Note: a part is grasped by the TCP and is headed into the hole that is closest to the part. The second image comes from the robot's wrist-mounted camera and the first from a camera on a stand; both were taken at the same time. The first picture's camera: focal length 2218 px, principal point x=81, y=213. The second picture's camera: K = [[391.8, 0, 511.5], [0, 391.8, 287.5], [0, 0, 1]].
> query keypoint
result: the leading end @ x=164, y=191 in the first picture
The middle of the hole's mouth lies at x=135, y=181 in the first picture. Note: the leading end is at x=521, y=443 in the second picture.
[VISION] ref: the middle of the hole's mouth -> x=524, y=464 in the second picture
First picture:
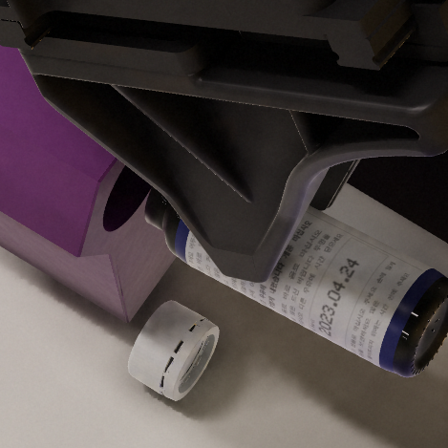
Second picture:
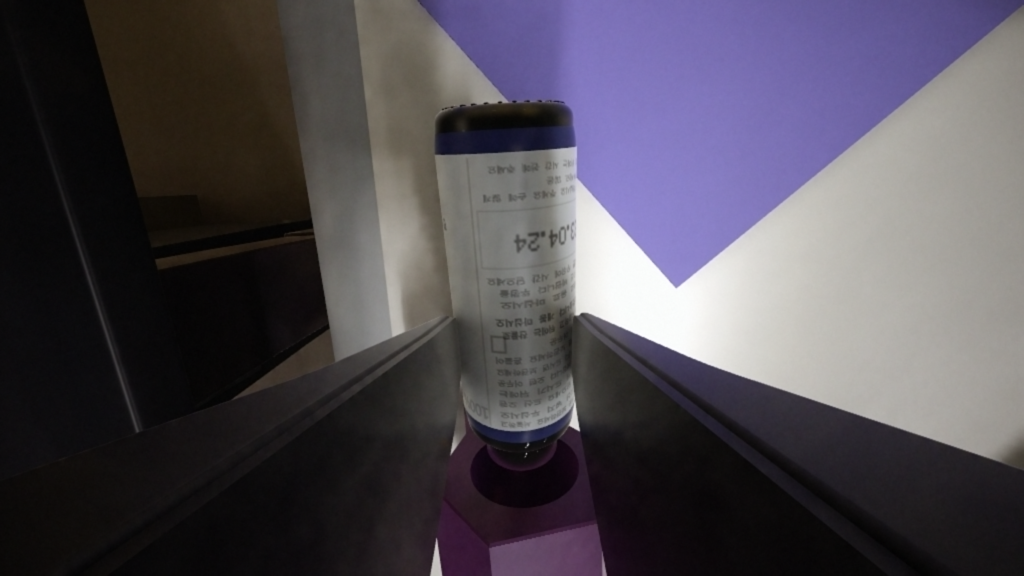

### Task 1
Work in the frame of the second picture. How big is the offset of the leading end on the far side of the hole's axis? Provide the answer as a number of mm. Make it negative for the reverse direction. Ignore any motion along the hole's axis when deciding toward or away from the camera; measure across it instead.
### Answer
-2.3
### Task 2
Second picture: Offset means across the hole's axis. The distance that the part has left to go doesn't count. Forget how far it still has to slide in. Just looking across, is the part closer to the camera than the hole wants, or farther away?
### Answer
closer
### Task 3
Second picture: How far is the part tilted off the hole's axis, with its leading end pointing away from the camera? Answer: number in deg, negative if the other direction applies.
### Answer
+6
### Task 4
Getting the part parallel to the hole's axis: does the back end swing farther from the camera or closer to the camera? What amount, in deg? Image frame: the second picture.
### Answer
Farther, 6°
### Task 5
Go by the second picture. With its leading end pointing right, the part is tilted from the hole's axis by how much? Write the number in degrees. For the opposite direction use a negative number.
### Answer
-1
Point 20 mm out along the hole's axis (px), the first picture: x=208, y=224
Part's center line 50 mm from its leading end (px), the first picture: x=354, y=290
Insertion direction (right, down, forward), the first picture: [-0.82, -0.49, 0.31]
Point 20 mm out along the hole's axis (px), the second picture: x=519, y=390
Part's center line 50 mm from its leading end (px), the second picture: x=509, y=228
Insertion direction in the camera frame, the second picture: [0.07, 0.96, 0.26]
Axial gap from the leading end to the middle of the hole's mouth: 7.8 mm
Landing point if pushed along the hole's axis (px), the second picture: x=523, y=471
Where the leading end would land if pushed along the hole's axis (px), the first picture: x=136, y=175
